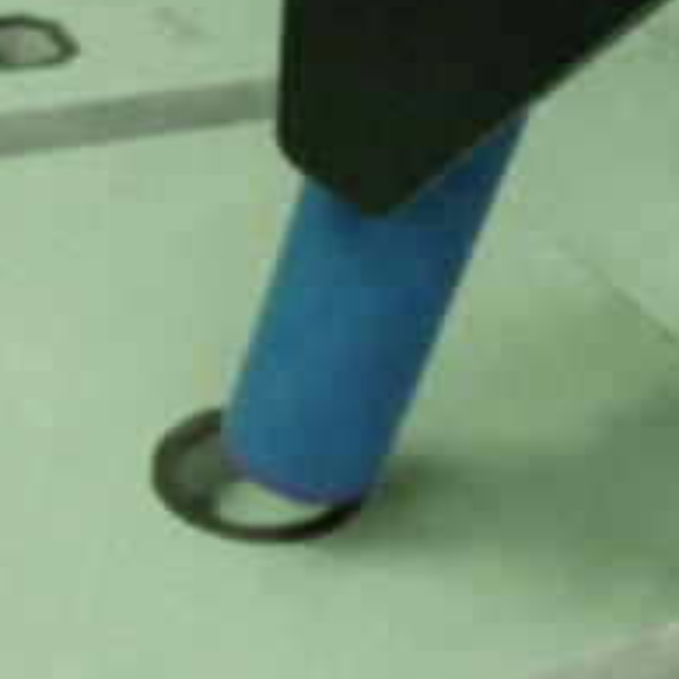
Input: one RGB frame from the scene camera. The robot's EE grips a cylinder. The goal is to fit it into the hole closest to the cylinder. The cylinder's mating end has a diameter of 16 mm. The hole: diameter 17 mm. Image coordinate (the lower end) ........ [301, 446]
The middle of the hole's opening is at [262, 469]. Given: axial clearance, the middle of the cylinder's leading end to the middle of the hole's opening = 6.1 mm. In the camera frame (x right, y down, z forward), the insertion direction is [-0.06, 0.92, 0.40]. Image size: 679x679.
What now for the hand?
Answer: Tilt the cylinder's rear end 12.5° left and 5.6° away from the camera, pivoting on its lower end. Move the cylinder 0.0036 m left and 0.0041 m away from the camera. Then push it straight in.
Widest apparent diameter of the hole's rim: 173 px
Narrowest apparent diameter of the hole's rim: 108 px
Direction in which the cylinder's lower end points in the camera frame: [-0.27, 0.84, 0.47]
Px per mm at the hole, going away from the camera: 6.3
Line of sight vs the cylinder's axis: 49.3°
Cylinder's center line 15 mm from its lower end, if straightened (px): [310, 311]
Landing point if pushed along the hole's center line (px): [298, 498]
